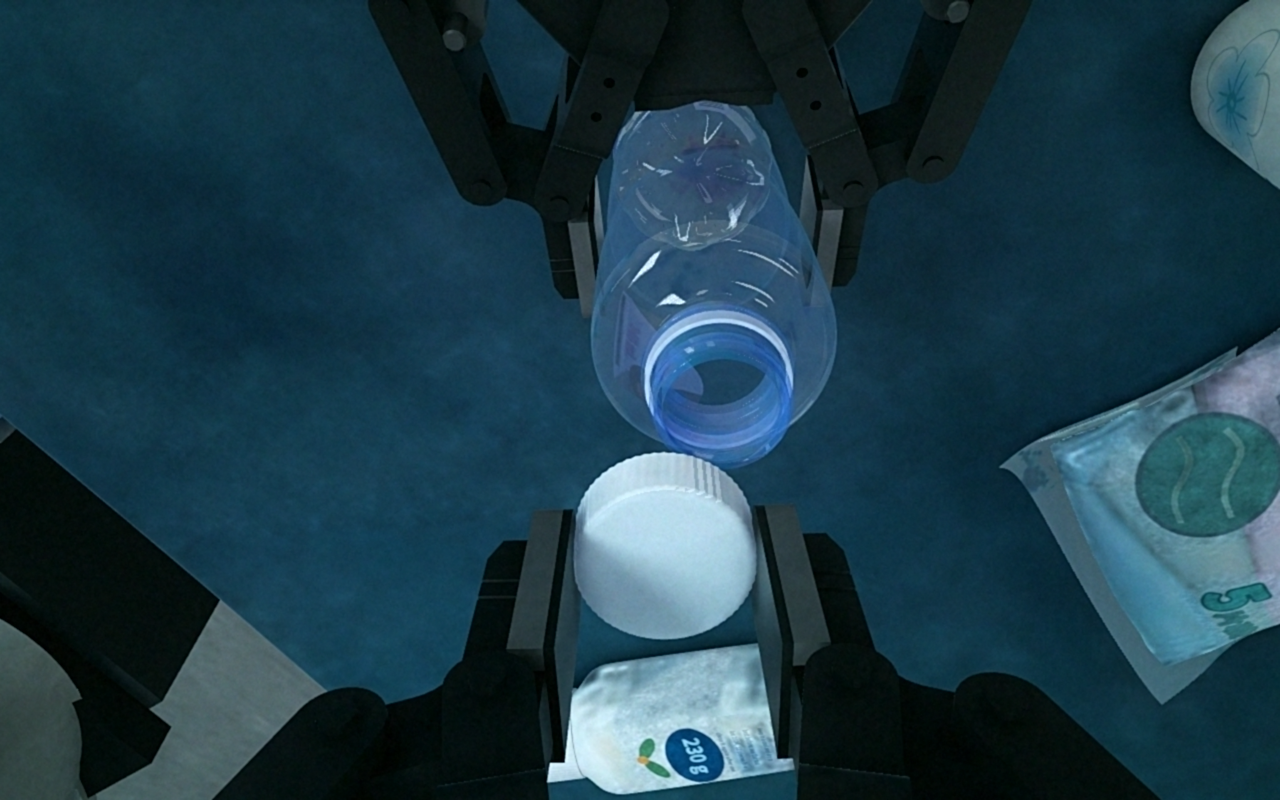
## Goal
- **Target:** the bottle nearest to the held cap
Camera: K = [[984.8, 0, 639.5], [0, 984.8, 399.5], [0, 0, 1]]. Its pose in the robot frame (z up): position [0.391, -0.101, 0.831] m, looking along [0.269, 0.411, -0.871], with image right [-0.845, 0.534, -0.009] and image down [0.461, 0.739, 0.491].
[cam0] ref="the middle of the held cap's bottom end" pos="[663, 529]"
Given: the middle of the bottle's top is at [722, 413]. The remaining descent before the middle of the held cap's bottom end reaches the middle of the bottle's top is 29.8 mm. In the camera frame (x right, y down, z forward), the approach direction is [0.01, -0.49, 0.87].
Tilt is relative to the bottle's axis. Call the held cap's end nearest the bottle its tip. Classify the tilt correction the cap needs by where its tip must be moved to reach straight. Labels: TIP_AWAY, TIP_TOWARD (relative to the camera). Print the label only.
TIP_TOWARD

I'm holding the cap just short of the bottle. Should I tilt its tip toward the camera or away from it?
Toward the camera.

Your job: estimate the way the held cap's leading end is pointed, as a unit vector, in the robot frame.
[0.05, 0.05, -1.00]

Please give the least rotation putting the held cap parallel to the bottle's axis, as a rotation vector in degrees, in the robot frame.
[-3, 3, 0]

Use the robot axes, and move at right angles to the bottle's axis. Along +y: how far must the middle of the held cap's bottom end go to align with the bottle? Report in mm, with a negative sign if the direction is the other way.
0.7

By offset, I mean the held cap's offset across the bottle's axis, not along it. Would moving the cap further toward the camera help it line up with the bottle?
Yes

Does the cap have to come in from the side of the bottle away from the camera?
Yes

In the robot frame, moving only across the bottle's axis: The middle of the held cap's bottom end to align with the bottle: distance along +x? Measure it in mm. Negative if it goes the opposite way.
-13.8

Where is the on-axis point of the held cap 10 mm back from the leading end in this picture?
[665, 562]

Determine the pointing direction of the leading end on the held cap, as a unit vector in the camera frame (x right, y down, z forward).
[0.00, -0.43, 0.90]

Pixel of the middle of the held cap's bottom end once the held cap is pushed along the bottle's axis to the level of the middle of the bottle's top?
[661, 441]
